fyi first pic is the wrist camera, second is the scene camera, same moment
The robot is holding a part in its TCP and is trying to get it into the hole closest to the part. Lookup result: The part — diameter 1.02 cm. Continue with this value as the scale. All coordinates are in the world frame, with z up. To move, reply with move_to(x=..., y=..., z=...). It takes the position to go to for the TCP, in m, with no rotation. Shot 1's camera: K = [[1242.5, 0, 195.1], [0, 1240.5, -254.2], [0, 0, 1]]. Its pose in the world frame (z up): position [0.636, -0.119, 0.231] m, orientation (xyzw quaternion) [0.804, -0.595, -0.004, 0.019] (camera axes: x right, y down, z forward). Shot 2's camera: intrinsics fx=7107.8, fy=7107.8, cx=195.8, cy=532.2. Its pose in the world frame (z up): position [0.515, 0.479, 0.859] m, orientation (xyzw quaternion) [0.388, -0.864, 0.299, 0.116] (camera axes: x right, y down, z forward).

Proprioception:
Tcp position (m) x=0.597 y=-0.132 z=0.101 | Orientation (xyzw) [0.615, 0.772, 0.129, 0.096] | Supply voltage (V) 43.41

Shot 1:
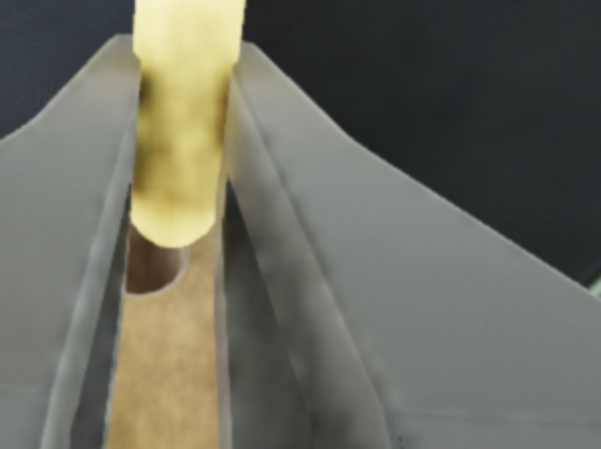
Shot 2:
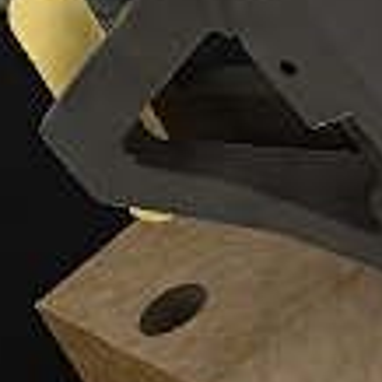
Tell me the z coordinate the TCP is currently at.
0.101
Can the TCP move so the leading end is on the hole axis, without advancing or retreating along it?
move_to(x=0.599, y=-0.128, z=0.095)
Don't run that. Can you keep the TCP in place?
move_to(x=0.597, y=-0.132, z=0.101)
